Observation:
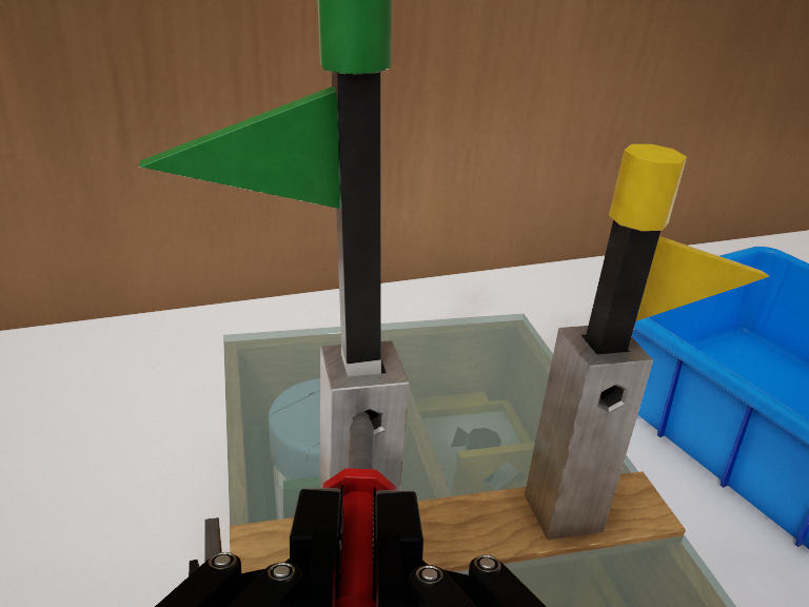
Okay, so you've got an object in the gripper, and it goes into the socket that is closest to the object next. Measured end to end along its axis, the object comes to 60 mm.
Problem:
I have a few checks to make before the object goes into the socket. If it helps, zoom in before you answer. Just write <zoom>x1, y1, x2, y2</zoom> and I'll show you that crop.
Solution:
<zoom>280, 370, 430, 520</zoom>
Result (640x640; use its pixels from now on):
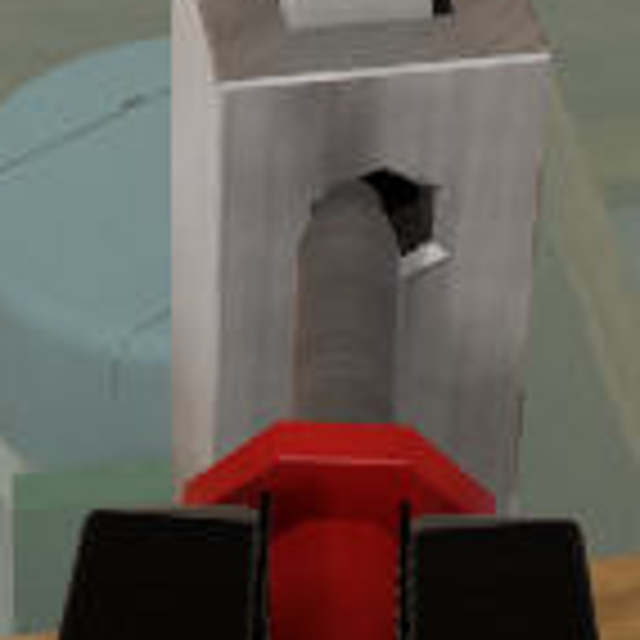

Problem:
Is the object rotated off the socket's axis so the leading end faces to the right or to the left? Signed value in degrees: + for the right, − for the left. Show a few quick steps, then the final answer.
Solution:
Leading end at [350, 198]
30 mm back along its center line: [335, 576]
If it were straight, that would be at [456, 568]
The difference has a component of 117.9 px to the left
At about 19.66 px/mm, that's 117.9 / 19.66 = 6.0 mm
Its back end leans asin(6.0 / 30) = 12° that way, so its leading end points to the right
=> 12

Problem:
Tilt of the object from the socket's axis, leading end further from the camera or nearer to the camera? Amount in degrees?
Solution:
further, 3°

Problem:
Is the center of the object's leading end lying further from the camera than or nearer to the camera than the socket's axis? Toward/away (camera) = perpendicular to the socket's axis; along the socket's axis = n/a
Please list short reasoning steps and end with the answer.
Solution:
Leading end at [350, 198], socket at [379, 228]
Gap along the axis ≈ 0.9 mm
Pushed straight in, it lands at [347, 189]
Its miss has a component of 47.1 px nearer to the camera
Scale that way ≈ 12.63 px/mm
Offset = 47.1 / 12.63 = 3.7 mm
=> nearer
